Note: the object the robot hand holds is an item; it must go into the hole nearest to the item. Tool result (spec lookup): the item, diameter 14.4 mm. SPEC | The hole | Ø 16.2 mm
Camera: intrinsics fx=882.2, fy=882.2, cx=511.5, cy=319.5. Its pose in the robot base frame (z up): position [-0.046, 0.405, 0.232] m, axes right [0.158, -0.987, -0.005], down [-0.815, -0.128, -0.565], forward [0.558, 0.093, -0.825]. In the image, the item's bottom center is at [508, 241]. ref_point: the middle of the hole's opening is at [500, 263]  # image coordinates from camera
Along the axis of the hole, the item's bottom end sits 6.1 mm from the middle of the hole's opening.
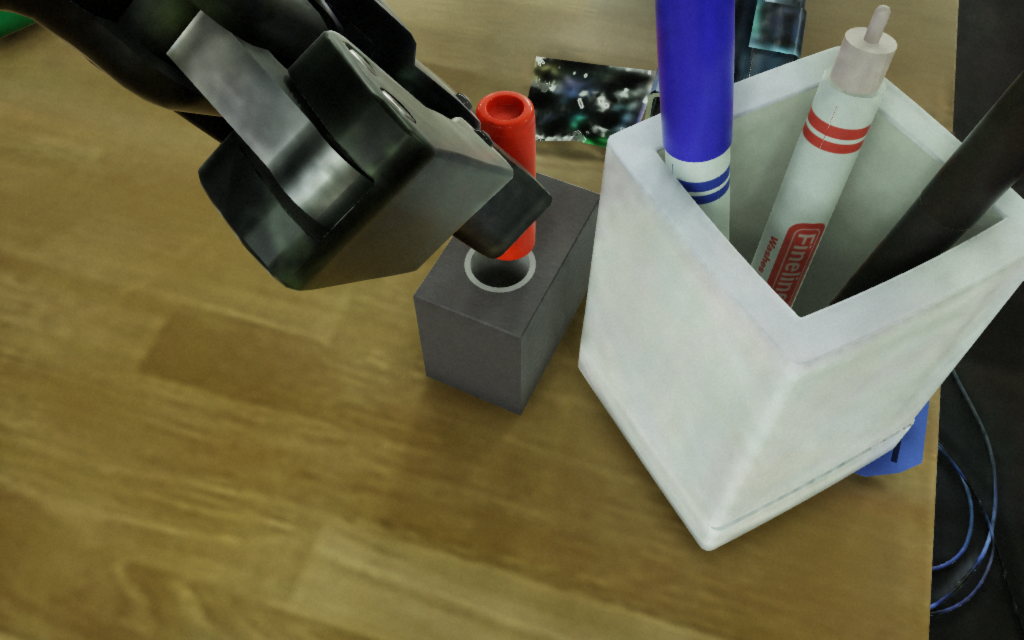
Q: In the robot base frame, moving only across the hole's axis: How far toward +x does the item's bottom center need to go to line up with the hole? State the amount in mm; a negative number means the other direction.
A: -3

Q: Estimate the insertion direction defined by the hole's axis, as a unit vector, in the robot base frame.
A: [0.00, 0.00, -1.00]

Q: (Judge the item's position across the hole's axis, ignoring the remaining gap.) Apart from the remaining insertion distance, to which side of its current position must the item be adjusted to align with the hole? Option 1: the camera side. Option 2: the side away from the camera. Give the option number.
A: 1

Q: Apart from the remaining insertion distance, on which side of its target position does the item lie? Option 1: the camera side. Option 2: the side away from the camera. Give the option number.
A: 2

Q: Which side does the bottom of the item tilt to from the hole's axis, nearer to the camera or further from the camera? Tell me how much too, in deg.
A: Nearer, 3.0°

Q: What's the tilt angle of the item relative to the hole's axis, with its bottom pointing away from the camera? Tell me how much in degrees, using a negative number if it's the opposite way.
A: -3.0

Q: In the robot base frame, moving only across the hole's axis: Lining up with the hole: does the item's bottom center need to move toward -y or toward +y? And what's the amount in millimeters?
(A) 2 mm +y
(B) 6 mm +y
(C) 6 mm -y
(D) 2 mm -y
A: A

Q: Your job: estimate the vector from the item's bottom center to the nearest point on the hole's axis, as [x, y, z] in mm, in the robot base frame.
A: [-3.2, 1.8, 0.0]
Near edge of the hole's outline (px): [500, 287]
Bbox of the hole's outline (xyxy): [470, 240, 529, 287]
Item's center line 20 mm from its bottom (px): [507, 186]
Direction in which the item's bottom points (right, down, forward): [0.01, 0.61, 0.79]
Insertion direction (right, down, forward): [0.00, 0.57, 0.82]
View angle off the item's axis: 42.6°
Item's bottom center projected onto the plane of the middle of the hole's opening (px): [508, 255]
